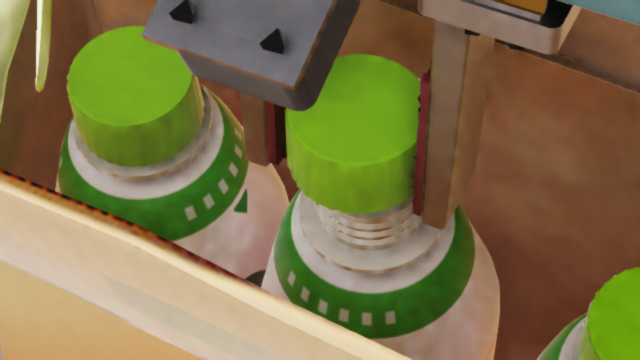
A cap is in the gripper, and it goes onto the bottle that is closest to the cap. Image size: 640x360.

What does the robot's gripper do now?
Tilt the cap's upper end 3° to the near side, pivoting on its leading end. Move the cap 2.2 mm right and 5.3 mm to the far side. Then guide it straight on.
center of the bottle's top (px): (370, 172)
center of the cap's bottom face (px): (359, 154)
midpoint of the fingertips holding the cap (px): (360, 165)
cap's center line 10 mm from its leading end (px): (358, 126)
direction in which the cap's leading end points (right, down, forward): [0.04, 0.59, 0.81]
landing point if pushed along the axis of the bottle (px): (361, 192)
